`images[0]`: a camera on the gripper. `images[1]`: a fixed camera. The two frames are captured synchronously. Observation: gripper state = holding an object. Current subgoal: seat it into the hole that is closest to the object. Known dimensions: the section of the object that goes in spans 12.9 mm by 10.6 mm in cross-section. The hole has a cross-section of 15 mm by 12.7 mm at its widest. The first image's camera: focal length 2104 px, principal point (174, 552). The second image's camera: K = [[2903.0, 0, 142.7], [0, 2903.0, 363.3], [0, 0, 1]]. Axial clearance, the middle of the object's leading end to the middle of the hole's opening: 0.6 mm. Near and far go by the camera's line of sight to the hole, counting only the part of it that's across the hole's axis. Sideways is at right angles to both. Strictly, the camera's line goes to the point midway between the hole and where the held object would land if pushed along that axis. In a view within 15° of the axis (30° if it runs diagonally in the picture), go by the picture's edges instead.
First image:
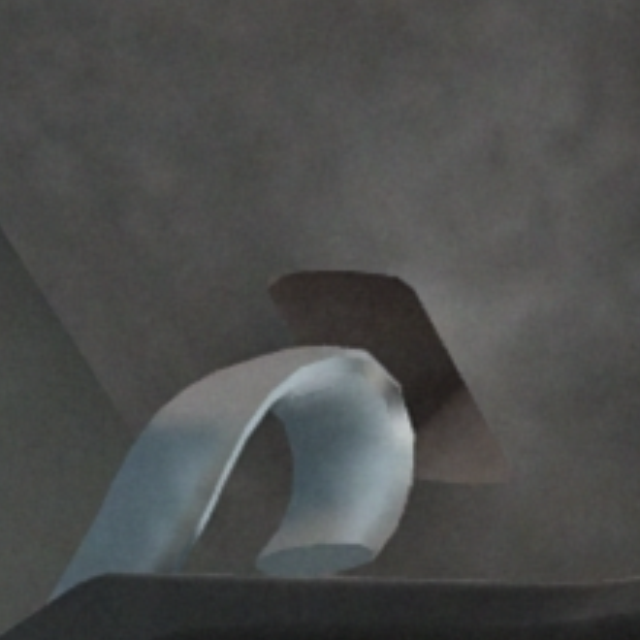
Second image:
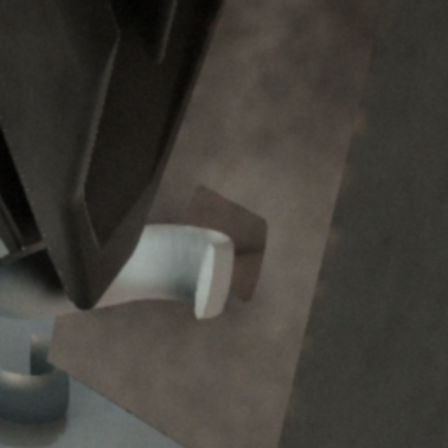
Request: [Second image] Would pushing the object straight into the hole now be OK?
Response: No. Tilt the object's rear end 14° further from the camera, pivoting on its leading end. Roll it 8° clockwise, as seen from its rear end. Move the object 2.9 mm toward the top of the picture and 2.5 mm nearer to the camera. Then slide it straight in.
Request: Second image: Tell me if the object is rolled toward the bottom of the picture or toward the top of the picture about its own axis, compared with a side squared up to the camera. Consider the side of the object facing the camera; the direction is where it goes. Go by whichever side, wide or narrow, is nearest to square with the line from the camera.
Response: Down
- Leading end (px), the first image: (333, 376)
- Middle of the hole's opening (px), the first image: (387, 379)
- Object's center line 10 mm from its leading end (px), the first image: (255, 511)
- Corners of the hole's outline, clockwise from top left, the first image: (256, 272), (403, 269), (523, 489), (374, 474)
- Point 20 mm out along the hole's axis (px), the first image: (153, 613)
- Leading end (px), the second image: (211, 267)
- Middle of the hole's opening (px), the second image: (223, 243)
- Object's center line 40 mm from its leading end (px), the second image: (52, 292)
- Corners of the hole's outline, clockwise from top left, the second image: (194, 180), (271, 222), (252, 306), (176, 263)
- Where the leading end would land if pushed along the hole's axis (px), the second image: (214, 266)
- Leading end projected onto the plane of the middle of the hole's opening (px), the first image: (340, 369)
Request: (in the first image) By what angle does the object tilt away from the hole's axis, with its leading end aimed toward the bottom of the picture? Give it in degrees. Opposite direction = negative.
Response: -13
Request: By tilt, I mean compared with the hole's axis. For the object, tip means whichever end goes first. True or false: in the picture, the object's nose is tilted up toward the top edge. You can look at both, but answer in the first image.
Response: True
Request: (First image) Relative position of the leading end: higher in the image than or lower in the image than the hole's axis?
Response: Higher
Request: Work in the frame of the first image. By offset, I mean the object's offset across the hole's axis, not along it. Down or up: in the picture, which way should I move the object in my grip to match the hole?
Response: down
